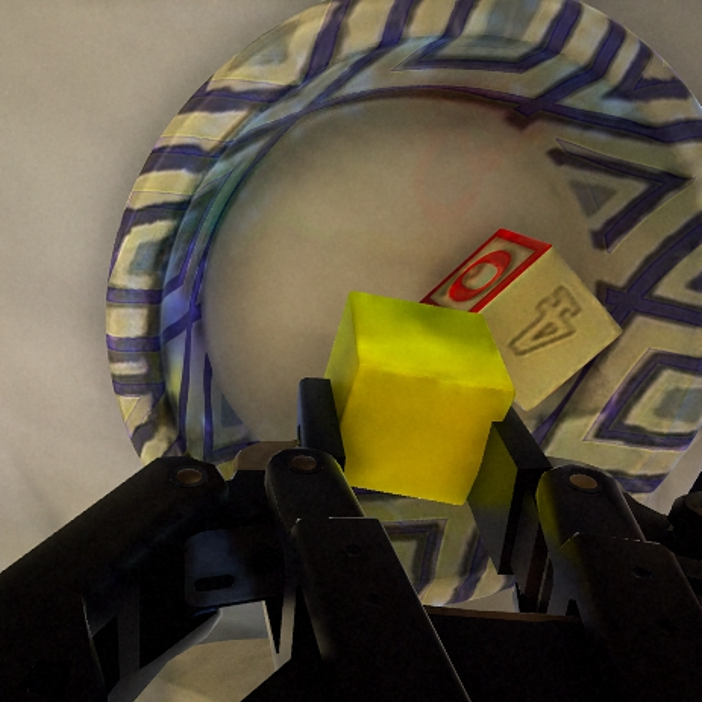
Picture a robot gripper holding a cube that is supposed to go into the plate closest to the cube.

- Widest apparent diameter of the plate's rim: 561 px
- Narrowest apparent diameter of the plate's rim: 507 px
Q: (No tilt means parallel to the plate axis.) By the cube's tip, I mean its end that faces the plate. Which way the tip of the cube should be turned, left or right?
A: It should be turned to the left.
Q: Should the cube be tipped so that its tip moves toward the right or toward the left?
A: Its tip should move toward the left.
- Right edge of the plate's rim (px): (697, 331)
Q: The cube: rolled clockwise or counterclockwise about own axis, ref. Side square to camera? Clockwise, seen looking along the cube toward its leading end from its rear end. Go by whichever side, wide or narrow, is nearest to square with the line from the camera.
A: Clockwise
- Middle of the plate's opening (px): (432, 335)
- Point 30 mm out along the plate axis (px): (481, 377)
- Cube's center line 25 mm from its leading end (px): (411, 426)
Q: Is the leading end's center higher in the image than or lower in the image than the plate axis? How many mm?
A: Lower, 3.3 mm
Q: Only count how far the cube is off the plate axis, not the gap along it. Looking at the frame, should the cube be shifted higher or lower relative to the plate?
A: Higher
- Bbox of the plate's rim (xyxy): [161, 40, 700, 572]
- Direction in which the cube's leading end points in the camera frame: [0.08, -0.55, 0.83]
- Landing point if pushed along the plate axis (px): (390, 349)
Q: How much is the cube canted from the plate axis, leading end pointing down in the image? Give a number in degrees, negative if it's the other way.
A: -16
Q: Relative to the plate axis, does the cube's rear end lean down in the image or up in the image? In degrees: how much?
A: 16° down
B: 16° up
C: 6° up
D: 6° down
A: A
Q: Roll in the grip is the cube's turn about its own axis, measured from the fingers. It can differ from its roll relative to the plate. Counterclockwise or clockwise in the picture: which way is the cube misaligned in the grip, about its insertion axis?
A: clockwise
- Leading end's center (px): (397, 357)
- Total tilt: 17°
